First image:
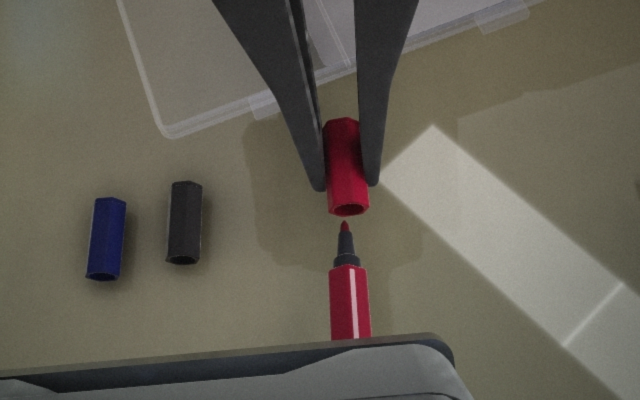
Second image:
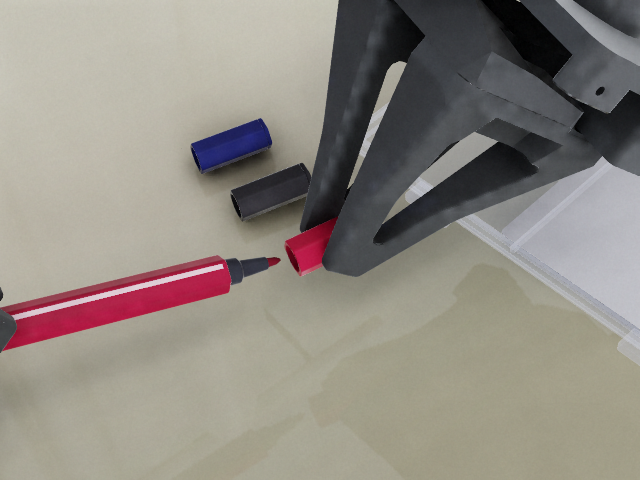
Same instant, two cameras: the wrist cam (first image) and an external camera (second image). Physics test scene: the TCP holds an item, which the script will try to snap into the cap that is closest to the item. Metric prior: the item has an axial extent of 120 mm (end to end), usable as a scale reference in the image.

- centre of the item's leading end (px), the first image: [344, 220]
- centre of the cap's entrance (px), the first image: [348, 209]
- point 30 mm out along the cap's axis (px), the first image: [358, 317]
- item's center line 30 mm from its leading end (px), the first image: [350, 317]
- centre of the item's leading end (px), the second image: [280, 259]
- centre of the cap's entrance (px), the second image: [292, 258]
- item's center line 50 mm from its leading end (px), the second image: [112, 301]
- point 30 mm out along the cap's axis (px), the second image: [196, 303]
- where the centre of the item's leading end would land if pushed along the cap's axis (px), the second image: [290, 255]
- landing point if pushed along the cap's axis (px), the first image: [343, 210]

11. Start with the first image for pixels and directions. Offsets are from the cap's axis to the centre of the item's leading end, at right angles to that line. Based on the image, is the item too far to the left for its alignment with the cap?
Yes

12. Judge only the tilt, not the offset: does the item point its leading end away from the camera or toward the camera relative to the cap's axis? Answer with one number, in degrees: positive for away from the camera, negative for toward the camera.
16

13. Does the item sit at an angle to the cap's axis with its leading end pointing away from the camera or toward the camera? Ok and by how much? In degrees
away, 16 deg

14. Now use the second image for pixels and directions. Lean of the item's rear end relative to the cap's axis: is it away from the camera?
no

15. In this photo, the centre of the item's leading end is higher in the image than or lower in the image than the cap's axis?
higher

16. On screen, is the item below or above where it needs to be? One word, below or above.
above
